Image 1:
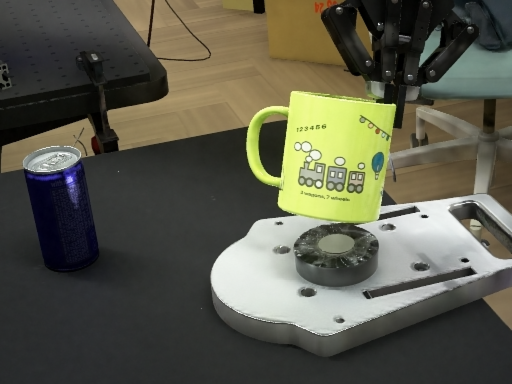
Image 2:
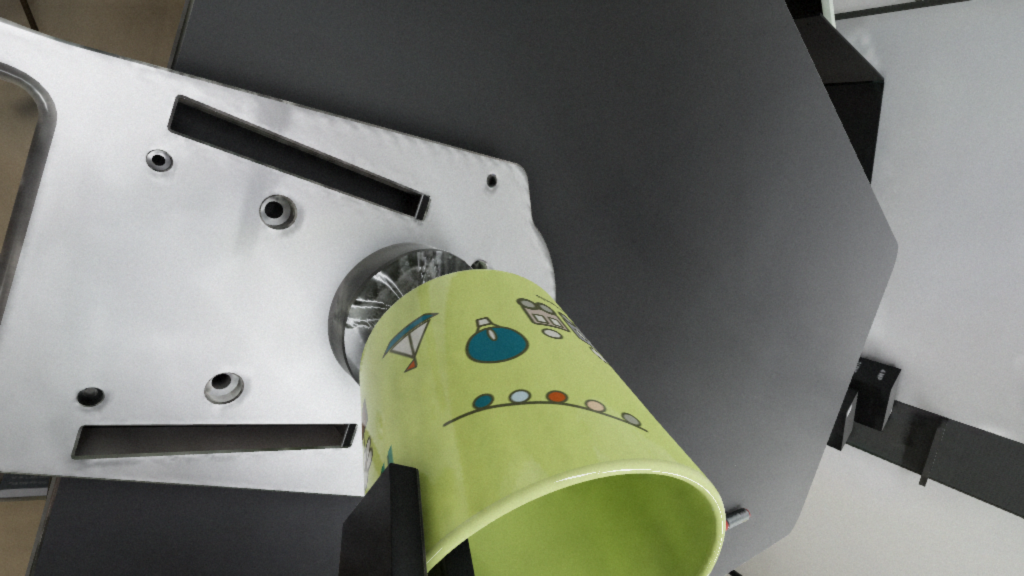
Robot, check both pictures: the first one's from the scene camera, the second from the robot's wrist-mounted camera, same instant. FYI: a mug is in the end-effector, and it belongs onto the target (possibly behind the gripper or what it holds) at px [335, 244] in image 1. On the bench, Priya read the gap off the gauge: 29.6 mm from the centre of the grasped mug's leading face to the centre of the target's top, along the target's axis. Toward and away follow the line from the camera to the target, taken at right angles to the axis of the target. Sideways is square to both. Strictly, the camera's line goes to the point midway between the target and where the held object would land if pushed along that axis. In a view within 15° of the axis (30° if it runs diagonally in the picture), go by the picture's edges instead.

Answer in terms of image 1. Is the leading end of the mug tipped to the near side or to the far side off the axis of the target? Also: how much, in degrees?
21° to the near side

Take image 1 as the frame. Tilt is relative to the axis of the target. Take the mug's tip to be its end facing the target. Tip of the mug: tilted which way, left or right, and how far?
10° to the left

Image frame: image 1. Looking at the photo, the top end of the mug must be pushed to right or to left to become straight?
left

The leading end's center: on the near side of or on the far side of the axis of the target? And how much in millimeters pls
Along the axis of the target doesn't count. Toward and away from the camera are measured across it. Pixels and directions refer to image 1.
2 mm to the far side

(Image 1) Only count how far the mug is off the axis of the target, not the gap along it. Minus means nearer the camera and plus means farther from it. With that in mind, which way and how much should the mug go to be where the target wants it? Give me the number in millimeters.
-2 mm

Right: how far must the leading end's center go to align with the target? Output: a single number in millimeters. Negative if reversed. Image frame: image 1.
6
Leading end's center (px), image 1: [327, 212]
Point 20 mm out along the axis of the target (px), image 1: [335, 223]
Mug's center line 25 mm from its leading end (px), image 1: [331, 183]
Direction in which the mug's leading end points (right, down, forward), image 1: [-0.12, 0.98, 0.15]
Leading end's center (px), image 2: [469, 362]
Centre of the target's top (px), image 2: [425, 328]
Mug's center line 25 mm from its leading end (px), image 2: [486, 403]
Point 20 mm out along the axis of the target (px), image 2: [450, 344]
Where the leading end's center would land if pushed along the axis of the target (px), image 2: [431, 338]
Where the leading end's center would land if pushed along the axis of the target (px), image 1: [329, 243]
